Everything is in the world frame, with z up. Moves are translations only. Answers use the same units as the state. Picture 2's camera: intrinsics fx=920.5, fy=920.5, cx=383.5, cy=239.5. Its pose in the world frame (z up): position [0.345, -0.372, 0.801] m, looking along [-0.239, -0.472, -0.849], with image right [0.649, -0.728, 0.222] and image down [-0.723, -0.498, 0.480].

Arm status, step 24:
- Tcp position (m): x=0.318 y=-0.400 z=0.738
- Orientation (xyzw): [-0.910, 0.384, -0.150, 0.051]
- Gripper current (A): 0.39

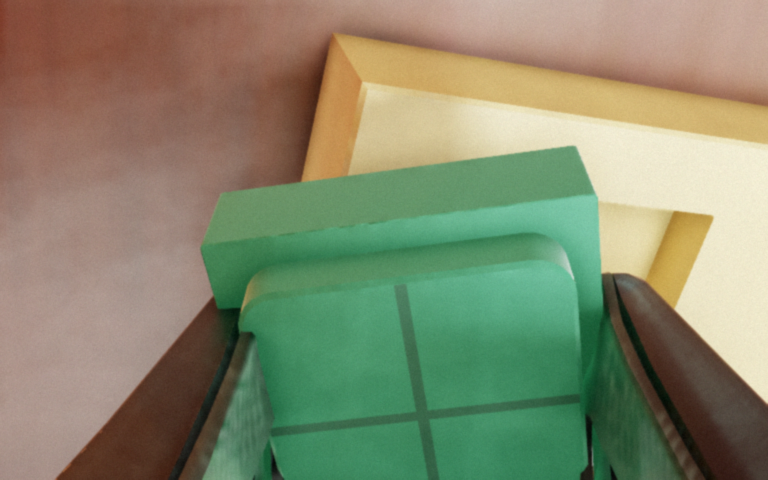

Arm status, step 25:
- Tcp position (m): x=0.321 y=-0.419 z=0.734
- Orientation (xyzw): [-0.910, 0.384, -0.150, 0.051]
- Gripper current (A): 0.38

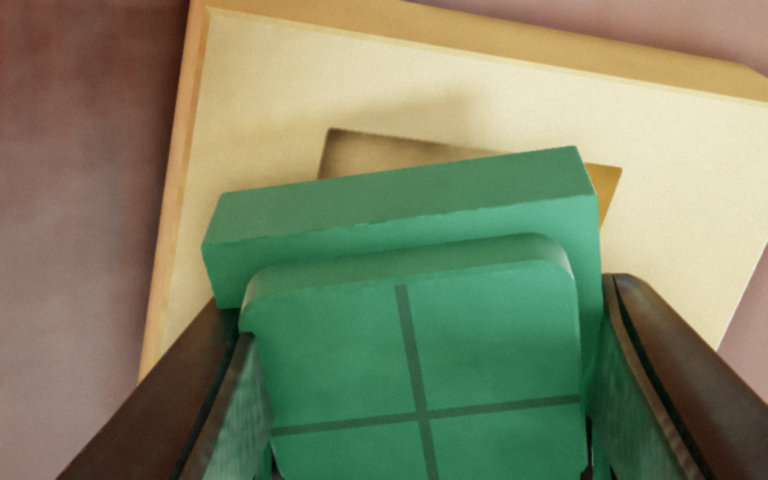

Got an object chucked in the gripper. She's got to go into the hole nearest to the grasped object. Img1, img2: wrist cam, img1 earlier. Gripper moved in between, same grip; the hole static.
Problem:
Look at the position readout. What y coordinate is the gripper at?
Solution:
-0.419
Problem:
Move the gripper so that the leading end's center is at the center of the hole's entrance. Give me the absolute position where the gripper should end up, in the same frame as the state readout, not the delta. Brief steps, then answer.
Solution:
Now at x=0.321 y=-0.419 z=0.734
Move by x=-0.002 y=-0.014 z=-0.021
x: 0.321 - 0.002 = 0.319
y: -0.419 - 0.014 = -0.433
z: 0.734 - 0.021 = 0.713
=> x=0.319 y=-0.433 z=0.713
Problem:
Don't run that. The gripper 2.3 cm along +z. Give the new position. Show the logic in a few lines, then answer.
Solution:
Now at x=0.321 y=-0.419 z=0.734
Move by x=0.000 y=0.000 z=0.023
x: 0.321 + 0.000 = 0.321
y: -0.419 + 0.000 = -0.419
z: 0.734 + 0.023 = 0.757
=> x=0.321 y=-0.419 z=0.757
